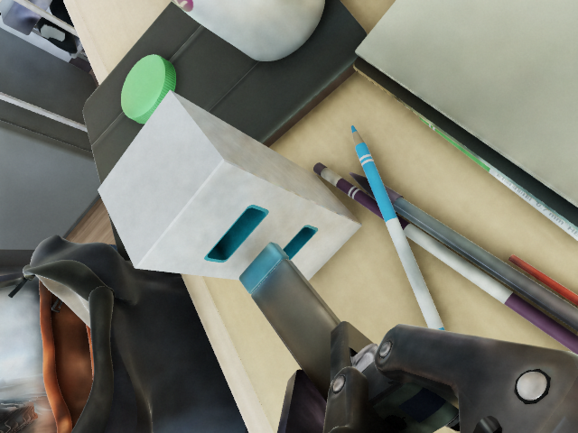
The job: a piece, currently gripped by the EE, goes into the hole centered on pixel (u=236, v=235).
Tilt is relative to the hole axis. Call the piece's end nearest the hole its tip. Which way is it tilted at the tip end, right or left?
left
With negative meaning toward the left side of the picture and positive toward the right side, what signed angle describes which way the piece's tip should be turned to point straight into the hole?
+2°
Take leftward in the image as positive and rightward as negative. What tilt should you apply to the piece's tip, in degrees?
-2°
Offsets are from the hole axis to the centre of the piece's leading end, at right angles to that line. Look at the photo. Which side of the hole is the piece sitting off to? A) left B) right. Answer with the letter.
B
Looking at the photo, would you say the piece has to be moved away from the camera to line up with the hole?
No
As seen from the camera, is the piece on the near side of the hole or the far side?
far
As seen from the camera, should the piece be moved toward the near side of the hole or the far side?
near
